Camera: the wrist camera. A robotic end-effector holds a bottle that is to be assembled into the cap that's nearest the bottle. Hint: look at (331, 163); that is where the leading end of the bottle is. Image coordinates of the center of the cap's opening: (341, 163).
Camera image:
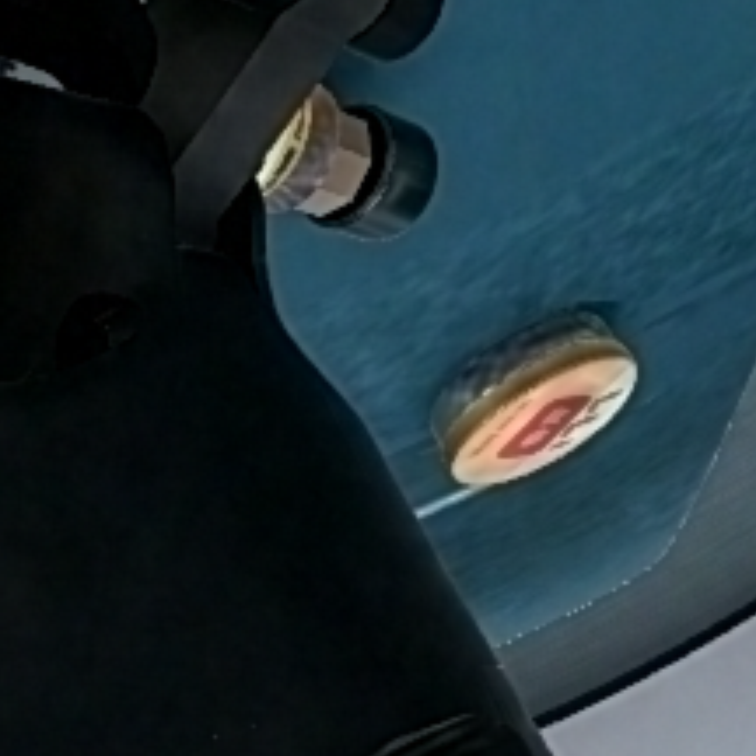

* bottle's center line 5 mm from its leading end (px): (315, 157)
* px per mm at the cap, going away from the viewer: 3.0
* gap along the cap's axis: 5 mm
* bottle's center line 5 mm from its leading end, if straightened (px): (315, 157)
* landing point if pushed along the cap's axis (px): (345, 168)
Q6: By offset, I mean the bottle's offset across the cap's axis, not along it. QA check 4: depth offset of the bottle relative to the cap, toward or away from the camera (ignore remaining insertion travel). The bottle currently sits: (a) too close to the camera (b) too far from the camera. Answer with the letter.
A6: a
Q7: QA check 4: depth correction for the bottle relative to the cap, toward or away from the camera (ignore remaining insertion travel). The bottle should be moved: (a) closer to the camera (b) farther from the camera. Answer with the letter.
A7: b
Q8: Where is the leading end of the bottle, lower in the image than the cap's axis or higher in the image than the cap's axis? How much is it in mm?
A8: lower, 1 mm
